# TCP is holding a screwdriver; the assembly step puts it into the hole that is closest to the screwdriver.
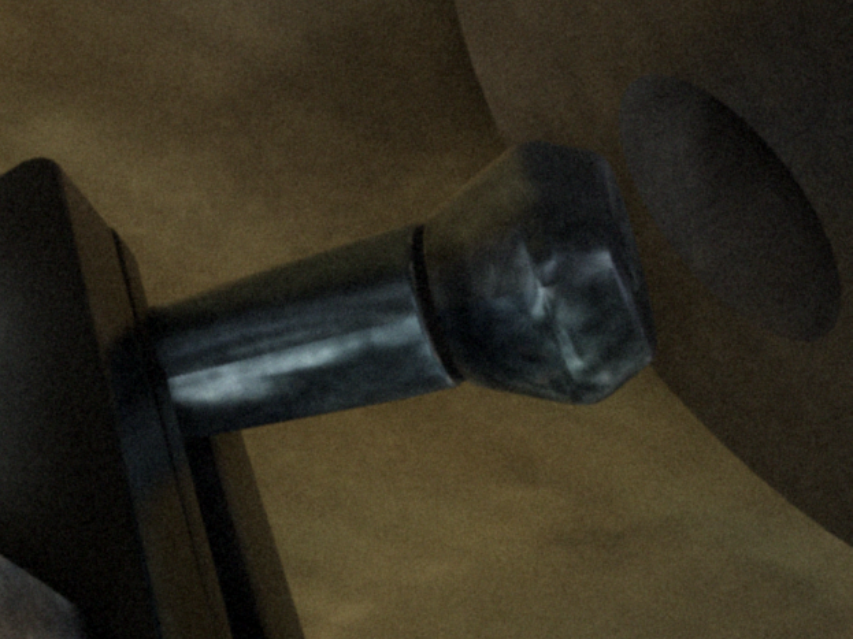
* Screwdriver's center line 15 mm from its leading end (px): (290, 341)
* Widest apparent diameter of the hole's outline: 317 px
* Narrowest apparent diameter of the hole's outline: 139 px

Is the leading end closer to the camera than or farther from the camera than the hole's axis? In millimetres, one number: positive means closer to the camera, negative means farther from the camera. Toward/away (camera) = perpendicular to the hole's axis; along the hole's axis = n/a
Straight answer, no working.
0.6

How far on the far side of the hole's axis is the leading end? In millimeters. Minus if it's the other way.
-0.6

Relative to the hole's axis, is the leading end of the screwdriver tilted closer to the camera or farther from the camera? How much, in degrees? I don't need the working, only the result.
Closer, 25°

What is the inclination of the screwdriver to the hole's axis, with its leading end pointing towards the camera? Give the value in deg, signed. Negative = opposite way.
25
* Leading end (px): (634, 253)
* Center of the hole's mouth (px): (721, 209)

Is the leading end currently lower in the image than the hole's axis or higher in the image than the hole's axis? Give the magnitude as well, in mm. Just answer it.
Higher, 0.4 mm

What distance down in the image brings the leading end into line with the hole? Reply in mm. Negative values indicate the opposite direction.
0.4

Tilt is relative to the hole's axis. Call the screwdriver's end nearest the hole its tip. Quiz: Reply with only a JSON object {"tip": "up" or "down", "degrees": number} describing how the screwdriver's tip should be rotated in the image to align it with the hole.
{"tip": "up", "degrees": 19}

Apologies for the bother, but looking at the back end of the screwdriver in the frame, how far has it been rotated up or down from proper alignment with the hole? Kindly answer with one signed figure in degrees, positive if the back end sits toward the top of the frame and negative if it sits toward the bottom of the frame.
+19°
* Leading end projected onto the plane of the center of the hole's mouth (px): (720, 198)
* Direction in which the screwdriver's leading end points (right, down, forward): [0.87, -0.24, -0.43]
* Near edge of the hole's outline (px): (787, 168)
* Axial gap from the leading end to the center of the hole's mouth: 4.1 mm
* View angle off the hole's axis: 66°
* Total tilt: 31°
